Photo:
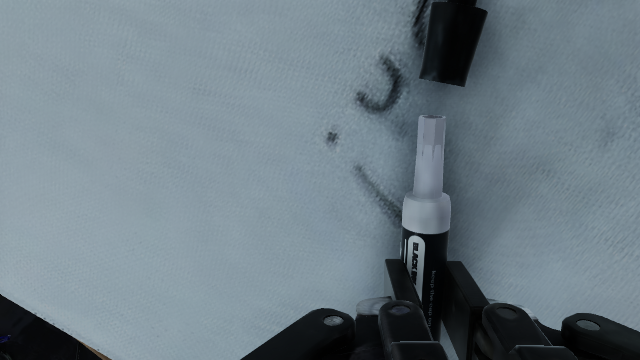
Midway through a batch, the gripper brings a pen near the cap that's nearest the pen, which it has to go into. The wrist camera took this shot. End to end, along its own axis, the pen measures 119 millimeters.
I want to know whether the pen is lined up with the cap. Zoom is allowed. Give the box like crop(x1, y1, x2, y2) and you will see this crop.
crop(360, 50, 530, 220)
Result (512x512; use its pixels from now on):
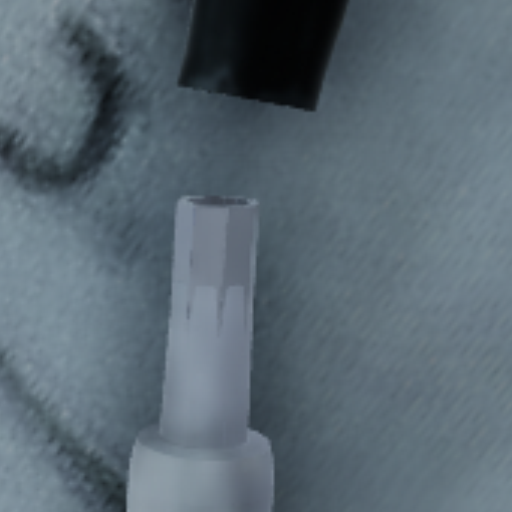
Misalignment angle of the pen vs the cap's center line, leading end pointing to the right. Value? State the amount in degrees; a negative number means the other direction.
-10
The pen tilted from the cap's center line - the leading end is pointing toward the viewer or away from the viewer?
toward
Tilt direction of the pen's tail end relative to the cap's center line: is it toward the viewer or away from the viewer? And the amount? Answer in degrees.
away, 4 degrees
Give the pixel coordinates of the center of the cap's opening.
[245, 98]
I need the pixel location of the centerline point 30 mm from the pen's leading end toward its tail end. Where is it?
[201, 459]
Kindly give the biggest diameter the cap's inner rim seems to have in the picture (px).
94 px
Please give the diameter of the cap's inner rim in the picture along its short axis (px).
1 px
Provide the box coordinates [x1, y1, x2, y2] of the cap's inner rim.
[199, 89, 291, 107]
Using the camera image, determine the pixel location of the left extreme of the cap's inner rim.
[199, 89]
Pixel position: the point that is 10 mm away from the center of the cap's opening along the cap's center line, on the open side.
[223, 188]
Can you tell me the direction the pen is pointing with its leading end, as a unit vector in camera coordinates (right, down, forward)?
[-0.01, -0.96, -0.28]
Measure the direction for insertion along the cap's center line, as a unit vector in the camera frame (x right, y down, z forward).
[0.18, -0.95, -0.25]
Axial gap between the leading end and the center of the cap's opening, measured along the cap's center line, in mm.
11.3 mm
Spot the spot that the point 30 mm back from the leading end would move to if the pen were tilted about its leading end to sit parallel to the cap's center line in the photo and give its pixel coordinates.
[154, 457]
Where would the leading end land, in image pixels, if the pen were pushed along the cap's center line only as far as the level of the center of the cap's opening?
[243, 98]
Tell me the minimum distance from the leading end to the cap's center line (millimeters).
3.5 mm
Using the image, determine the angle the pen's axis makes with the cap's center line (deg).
11 degrees
